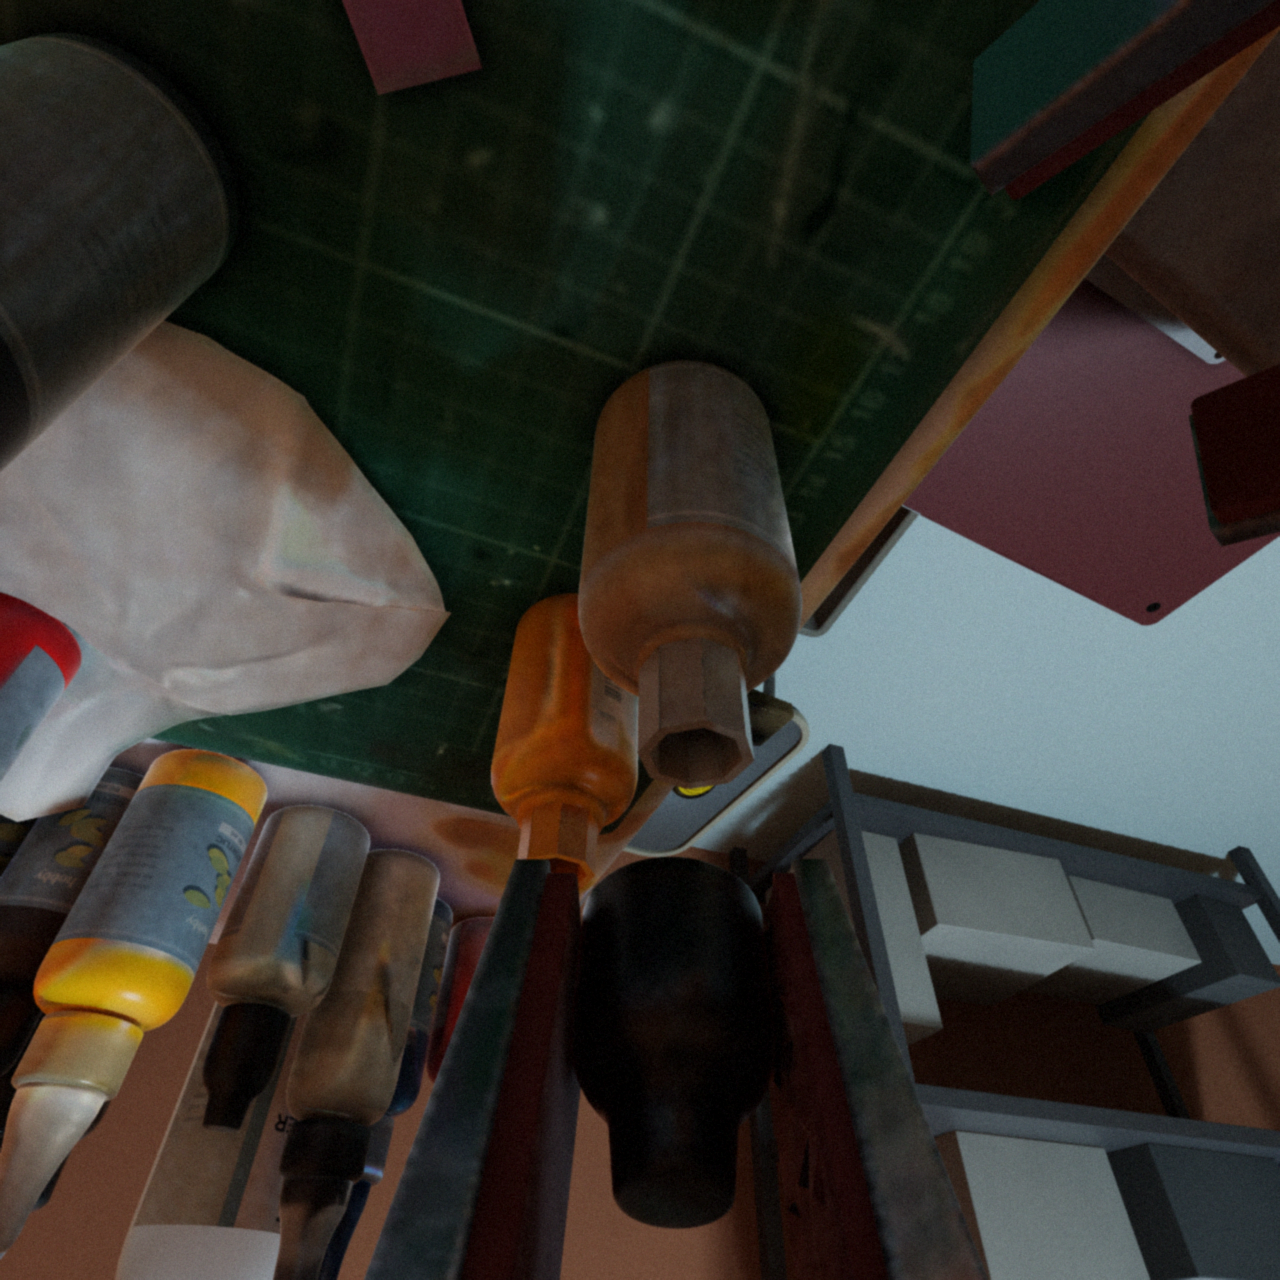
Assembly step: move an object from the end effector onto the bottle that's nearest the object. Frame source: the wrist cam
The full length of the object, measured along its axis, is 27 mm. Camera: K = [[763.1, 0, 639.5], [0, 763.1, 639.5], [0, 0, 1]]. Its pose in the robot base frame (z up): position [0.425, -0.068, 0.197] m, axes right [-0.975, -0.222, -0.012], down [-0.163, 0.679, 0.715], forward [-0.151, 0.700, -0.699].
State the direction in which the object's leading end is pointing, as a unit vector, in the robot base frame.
[-0.08, 0.25, -0.96]
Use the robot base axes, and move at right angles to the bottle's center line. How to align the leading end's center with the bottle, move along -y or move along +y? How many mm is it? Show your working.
Move right ≈ 3.4 mm, along [-0.96, -0.28, 0.00]
Move farther from the camera ≈ -0.2 mm, along [-0.28, 0.96, 0.00]
y: 3.4 × -0.28 + -0.2 × 0.96 = -1.1 mm
So: -y, 1.1 mm
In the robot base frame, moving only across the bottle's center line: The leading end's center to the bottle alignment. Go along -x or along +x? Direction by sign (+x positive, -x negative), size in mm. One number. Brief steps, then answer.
Move right ≈ 3.4 mm, along [-0.96, -0.28, 0.00]
Move farther from the camera ≈ -0.2 mm, along [-0.28, 0.96, 0.00]
x: 3.4 × -0.96 + -0.2 × -0.28 = -3.2 mm
So: -3.2
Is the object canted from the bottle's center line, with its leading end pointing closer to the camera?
No
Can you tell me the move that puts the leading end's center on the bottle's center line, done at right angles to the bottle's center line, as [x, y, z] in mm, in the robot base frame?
[-3.3, -1.2, 0.0]
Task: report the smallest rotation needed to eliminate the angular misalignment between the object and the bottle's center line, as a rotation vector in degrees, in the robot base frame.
[-15, -5, 0]
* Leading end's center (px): [671, 918]
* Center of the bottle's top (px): [696, 756]
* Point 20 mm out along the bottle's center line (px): [703, 906]
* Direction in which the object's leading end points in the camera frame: [0.03, -0.50, 0.86]
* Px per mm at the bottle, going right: 7.8
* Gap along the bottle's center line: 21.1 mm
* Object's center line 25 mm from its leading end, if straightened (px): [677, 1200]
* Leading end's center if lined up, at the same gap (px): [703, 916]
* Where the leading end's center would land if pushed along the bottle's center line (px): [669, 758]
